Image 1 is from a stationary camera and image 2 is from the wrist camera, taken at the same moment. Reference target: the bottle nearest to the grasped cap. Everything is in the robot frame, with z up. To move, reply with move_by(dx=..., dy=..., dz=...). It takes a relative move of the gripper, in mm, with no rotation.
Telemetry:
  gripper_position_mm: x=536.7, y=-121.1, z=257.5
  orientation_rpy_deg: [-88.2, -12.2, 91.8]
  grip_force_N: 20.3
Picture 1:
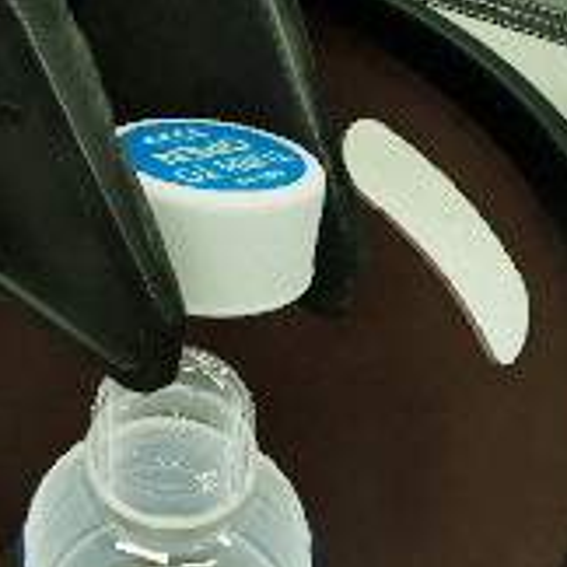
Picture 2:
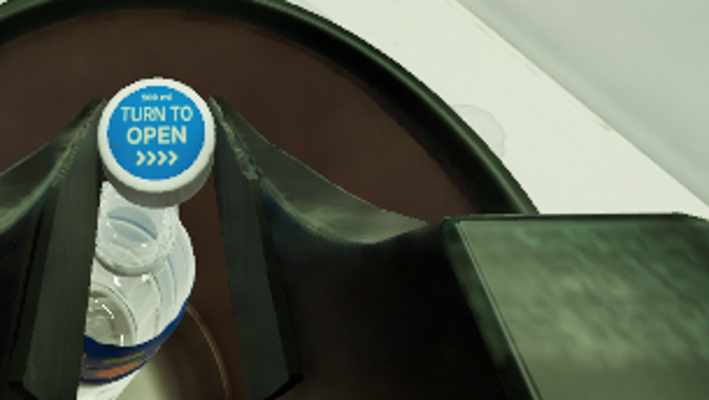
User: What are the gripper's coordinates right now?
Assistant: x=536.7, y=-121.1, z=257.5
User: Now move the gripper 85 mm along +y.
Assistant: move_by(dx=0.0, dy=85.0, dz=0.0)
